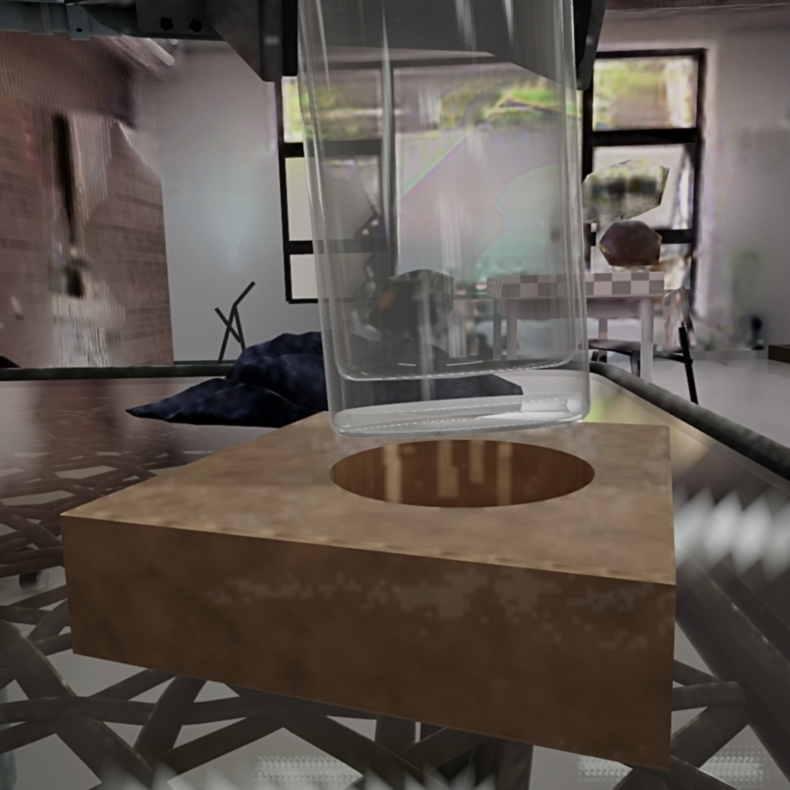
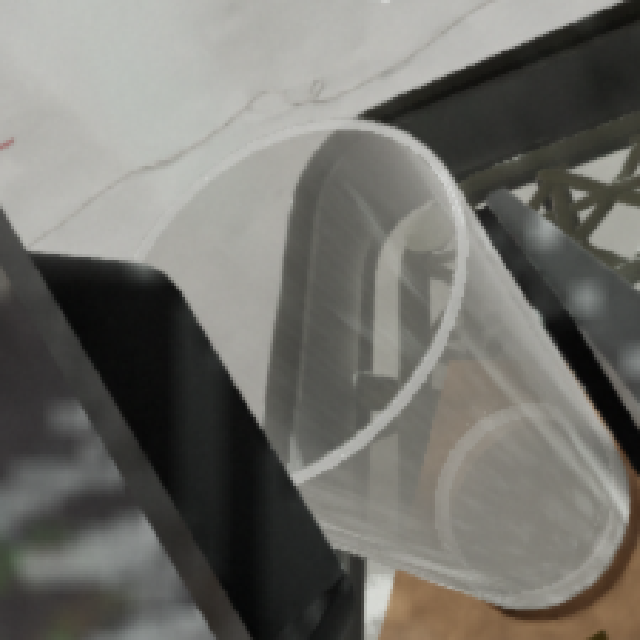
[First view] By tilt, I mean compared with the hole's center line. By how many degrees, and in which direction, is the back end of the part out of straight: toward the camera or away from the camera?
7°, away from the camera
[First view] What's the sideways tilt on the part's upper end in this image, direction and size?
Left, 3°
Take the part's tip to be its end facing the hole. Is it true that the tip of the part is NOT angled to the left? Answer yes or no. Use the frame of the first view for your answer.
yes
